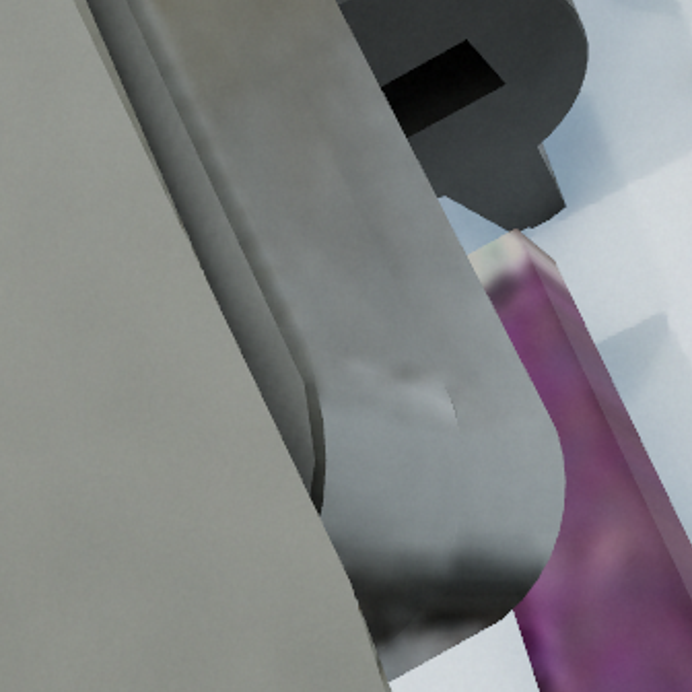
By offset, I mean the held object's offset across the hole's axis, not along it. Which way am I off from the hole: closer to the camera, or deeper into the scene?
Deeper into the scene.
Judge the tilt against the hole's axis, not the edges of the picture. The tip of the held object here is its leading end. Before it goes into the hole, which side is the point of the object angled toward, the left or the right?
It's angled toward the left.
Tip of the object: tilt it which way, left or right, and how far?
3° to the right
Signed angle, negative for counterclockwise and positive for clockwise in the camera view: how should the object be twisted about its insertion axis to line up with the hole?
3°
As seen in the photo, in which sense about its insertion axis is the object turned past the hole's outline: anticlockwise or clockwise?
anticlockwise
